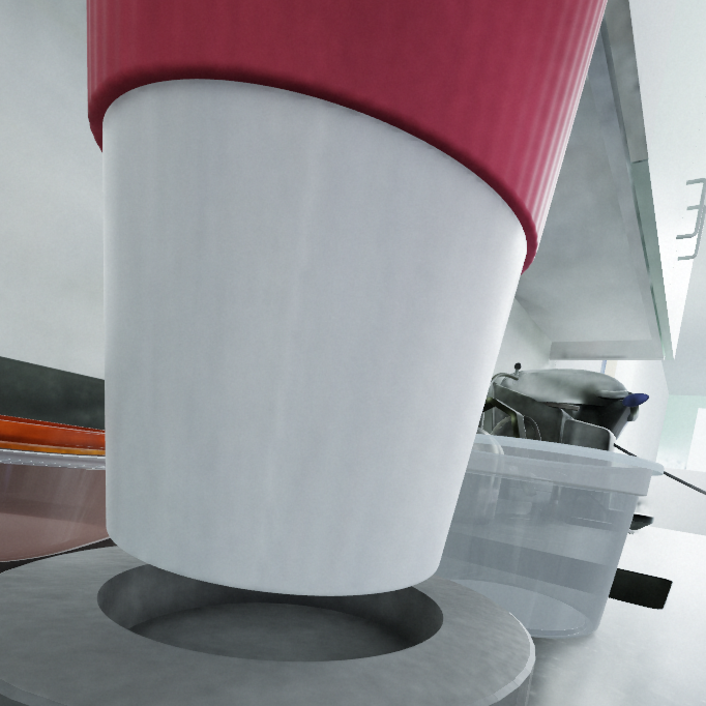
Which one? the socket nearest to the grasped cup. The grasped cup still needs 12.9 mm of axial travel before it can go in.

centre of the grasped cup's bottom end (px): [288, 536]
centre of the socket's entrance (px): [287, 592]
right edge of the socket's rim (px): [436, 603]
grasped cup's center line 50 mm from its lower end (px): [322, 300]
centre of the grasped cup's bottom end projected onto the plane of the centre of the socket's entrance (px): [281, 593]
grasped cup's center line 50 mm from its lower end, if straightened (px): [317, 304]
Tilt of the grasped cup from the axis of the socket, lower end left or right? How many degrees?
left, 1 degree
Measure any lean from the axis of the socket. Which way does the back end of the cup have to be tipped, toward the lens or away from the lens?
Away from the lens
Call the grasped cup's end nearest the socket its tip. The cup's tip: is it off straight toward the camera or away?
Away, by 5°.
